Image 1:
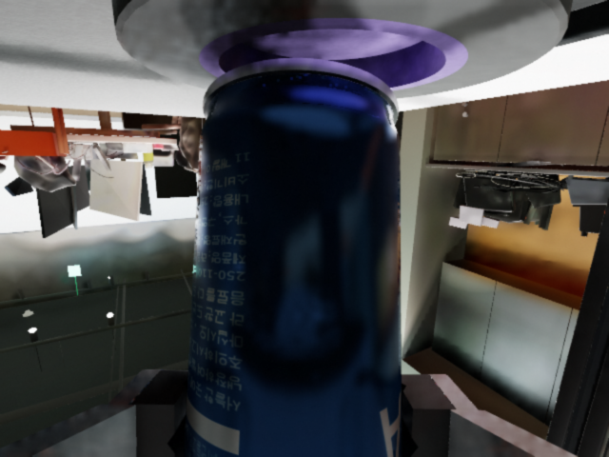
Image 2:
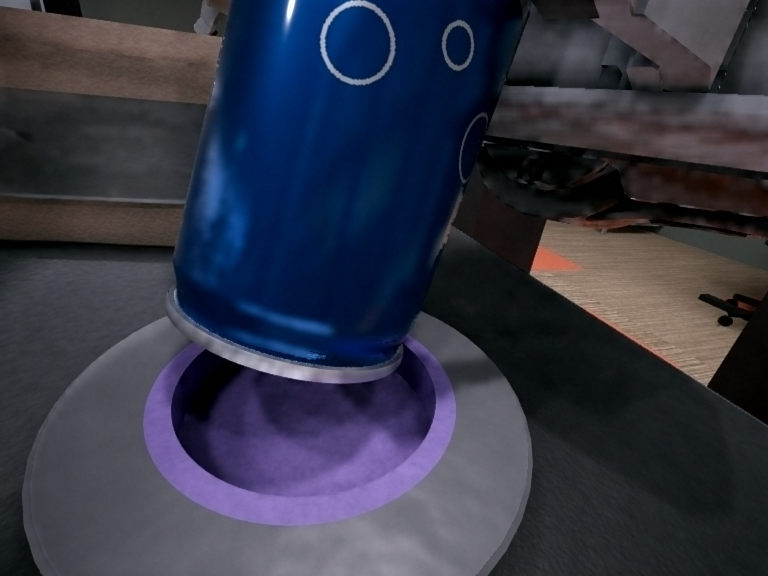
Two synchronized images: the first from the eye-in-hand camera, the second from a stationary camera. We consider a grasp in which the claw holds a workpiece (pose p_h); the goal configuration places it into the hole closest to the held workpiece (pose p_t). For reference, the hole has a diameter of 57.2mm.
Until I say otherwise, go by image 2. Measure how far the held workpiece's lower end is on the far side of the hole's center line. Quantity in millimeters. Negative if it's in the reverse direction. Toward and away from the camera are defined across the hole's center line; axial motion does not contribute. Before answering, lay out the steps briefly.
Image 2: leading end at (293, 324), hole at (313, 379)
Image 1: leading end at (301, 116), hole at (329, 71)
Let g be the gap along the axis, d the offset away from image 2's camera, and s the offset to the right in image 2
s ≈ -4.8 mm
In image 2 it looks 12.2 mm out along the axis: 0.76 g + 0.64 d + 0.02 s = 12.2
In image 1 it looks 11.0 mm out along the axis: 0.97 g - 0.16 d - 0.18 s = 11.0
Solving: g = 11.4 mm, d = 5.7 mm
Final answer: +5.7

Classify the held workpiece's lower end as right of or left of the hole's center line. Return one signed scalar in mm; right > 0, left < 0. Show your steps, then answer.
Leading end at (293, 324), hole at (313, 379)
Gap along the axis ≈ 11.3 mm
Pushed straight in, it lands at (293, 363)
Its miss has a component of 20.7 px left
Scale that way ≈ 4.32 px/mm
Offset = 20.7 / 4.32 = 4.8 mm
Final answer: -4.8

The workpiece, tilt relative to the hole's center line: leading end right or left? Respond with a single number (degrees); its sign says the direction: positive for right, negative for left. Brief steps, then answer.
Leading end at (293, 324)
50 mm back along its center line: (360, 100)
If it were straight, that would be at (297, 73)
The difference has a component of 67.0 px right
At about 5.43 px/mm, that's 67.0 / 5.43 = 12.3 mm
Its tail end leans asin(12.3 / 50) = 14° that way, so its leading end points left
Final answer: -14

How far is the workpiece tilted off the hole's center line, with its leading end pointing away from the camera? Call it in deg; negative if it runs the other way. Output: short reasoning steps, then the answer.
If it were straight, the workpiece would be seen about 58° from end-on
It's seen about 70° from end-on
Its tail end leans 70 - 58 = 12° farther from the camera, so its leading end points closer to the camera
Final answer: -12

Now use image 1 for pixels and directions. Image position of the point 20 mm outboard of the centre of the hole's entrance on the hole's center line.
(326, 148)

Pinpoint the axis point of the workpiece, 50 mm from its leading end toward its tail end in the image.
(297, 298)

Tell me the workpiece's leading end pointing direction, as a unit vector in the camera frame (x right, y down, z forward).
[0.02, -1.00, 0.08]

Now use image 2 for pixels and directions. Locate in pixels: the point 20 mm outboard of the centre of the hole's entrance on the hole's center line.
(316, 303)

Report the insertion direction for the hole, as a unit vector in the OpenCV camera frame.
[-0.12, 0.90, 0.43]

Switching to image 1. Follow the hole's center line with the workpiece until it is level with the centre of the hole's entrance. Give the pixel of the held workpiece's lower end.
(301, 71)

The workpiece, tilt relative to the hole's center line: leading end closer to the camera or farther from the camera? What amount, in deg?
farther, 18°

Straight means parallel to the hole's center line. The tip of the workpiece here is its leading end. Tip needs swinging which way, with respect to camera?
Toward the camera.
